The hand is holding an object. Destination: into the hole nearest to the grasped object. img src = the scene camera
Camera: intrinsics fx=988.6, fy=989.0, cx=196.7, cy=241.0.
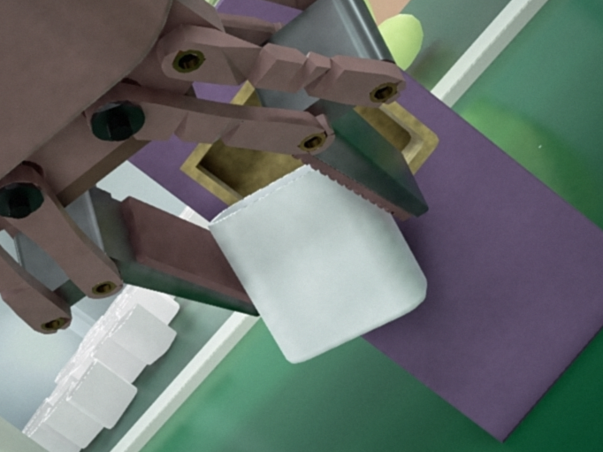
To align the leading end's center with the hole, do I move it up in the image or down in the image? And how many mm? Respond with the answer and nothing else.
24.7 mm up

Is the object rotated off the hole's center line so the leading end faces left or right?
Right

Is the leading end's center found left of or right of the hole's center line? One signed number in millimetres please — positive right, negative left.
3.5

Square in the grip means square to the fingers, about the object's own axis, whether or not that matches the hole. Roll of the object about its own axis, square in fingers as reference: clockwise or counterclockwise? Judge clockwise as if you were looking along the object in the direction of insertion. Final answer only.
Clockwise

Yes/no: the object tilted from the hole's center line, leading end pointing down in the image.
No

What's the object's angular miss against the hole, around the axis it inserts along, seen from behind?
21.8 degrees clockwise

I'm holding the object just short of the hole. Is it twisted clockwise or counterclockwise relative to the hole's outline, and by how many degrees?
Clockwise, 21.8 degrees.
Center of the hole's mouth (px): (311, 153)
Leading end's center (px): (325, 241)
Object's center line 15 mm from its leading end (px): (318, 255)
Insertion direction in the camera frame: [-0.01, -0.19, 0.98]

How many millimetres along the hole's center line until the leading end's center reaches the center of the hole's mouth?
Hard to tell from nearly end-on: about 0 to 31 mm. A side view would help.
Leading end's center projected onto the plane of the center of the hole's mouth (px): (321, 235)
